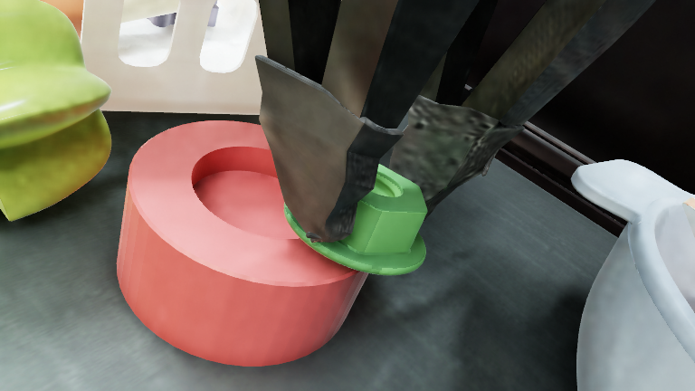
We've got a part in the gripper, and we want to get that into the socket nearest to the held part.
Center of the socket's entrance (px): (267, 188)
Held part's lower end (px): (354, 230)
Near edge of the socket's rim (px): (243, 230)
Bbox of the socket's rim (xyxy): [191, 146, 336, 239]
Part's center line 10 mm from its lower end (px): (369, 193)
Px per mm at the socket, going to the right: 4.2
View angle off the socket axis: 55°
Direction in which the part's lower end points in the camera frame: [-0.35, 0.85, 0.40]
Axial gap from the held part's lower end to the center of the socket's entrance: 2.9 mm
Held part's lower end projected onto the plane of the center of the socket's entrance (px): (349, 239)
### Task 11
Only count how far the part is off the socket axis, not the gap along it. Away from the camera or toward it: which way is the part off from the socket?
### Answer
toward
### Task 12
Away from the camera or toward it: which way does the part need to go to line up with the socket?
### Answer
away
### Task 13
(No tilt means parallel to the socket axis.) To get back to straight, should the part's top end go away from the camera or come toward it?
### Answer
Toward
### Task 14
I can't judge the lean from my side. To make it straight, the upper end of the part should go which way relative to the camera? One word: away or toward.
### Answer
toward
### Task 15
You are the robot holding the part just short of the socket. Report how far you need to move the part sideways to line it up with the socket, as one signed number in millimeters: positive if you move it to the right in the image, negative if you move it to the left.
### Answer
-22.7 mm
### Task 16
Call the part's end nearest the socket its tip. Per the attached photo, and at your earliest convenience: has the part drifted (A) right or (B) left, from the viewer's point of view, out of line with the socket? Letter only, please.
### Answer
A
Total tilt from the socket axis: 9°
